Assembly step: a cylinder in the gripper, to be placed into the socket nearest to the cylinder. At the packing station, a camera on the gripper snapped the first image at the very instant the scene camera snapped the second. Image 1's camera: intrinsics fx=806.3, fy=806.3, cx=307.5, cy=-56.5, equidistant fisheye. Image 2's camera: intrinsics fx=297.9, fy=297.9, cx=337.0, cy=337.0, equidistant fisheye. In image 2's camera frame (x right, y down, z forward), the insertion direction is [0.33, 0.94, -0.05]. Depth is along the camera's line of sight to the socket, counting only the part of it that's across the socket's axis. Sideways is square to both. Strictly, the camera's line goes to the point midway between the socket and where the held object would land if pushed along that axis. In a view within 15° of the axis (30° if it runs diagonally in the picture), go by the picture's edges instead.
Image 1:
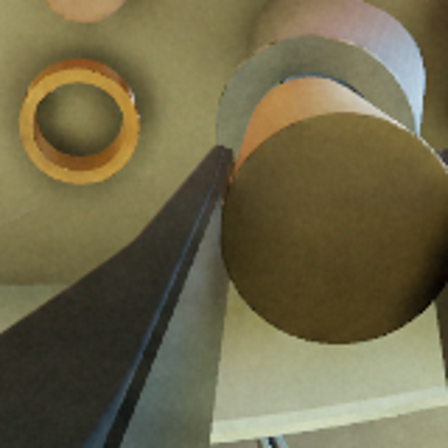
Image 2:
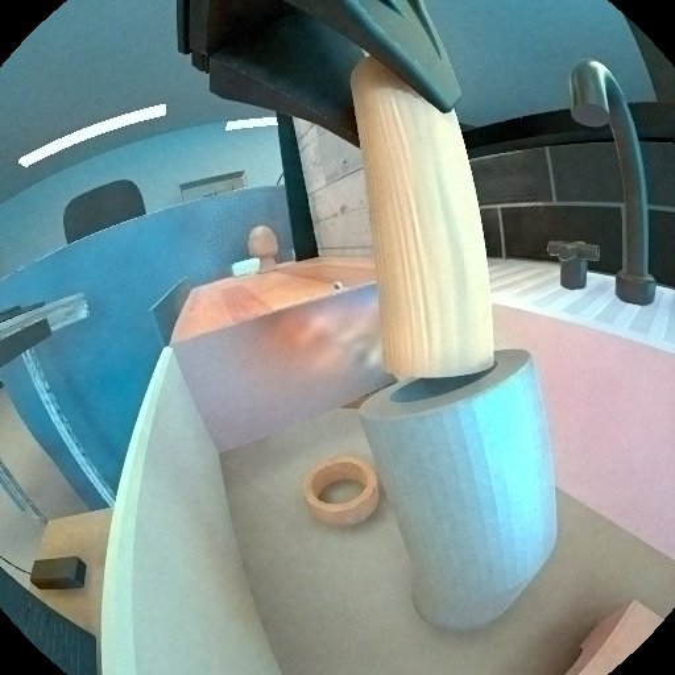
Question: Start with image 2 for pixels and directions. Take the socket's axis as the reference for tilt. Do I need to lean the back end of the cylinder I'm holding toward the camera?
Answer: No.

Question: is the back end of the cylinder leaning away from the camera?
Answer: no

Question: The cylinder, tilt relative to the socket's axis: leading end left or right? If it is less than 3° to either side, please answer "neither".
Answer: Left

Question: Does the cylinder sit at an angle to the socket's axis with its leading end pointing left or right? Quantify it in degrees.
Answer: Left, 16°
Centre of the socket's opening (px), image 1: (314, 135)
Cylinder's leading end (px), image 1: (310, 140)
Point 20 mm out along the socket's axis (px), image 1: (299, 163)
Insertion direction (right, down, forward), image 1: [0.16, -0.07, 0.98]
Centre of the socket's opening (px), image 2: (443, 379)
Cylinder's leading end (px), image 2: (438, 364)
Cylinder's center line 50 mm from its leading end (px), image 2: (419, 181)
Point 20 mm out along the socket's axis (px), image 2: (419, 308)
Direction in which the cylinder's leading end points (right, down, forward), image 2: [0.09, 0.99, 0.08]
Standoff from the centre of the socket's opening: 4.2 mm
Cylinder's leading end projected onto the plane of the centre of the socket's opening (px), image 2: (443, 379)
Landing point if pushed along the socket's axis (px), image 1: (313, 135)

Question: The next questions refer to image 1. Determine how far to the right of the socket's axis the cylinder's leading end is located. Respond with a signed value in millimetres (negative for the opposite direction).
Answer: -0.3
